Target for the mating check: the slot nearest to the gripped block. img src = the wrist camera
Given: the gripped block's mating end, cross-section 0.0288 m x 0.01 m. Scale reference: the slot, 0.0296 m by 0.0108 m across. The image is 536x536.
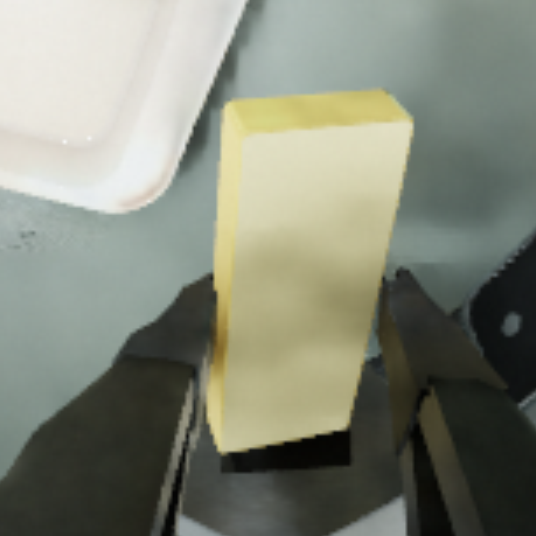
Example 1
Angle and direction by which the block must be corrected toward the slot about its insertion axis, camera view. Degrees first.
20° clockwise
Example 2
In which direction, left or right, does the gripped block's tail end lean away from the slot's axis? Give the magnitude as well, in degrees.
Right, 14 deg
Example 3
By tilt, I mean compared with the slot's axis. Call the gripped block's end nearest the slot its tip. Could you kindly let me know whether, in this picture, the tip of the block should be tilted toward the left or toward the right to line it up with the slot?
The tip should be tilted toward the right.
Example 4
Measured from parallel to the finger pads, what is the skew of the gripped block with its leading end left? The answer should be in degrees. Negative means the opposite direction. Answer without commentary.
0
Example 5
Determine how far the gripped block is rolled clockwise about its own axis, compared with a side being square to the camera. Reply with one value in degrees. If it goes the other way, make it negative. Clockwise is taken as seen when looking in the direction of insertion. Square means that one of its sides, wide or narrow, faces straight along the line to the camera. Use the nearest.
-24
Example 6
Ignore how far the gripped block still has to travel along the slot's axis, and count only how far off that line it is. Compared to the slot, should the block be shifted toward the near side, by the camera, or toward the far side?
Toward the far side, 2.6 mm.
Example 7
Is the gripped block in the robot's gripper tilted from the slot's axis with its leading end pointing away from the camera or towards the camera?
Away
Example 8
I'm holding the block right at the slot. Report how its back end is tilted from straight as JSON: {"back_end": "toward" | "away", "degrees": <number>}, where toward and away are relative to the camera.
{"back_end": "toward", "degrees": 5}
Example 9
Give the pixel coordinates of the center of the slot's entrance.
(286, 451)
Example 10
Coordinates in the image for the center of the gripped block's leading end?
(277, 424)
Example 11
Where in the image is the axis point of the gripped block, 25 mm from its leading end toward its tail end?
(288, 345)
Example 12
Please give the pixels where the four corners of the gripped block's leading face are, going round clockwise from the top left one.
(206, 419), (331, 395), (348, 429), (218, 455)
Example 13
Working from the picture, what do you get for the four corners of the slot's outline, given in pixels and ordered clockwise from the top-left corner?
(224, 437), (350, 428), (351, 465), (220, 473)
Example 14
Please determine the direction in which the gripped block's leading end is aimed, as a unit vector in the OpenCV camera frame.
[-0.09, 0.86, 0.50]
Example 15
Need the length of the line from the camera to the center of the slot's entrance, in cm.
19.0 cm
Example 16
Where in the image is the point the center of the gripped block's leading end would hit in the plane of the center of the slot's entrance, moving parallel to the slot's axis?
(287, 460)
